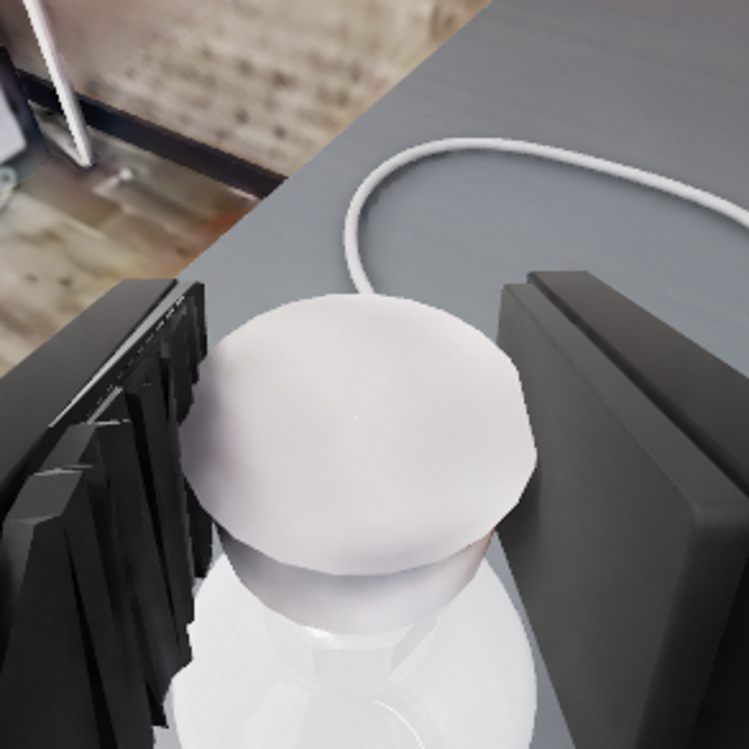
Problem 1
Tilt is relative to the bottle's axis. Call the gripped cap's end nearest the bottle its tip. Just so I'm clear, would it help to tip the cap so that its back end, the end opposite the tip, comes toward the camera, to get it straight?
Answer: Yes

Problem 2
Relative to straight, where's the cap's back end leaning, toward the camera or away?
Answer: It's leaning away from the camera.
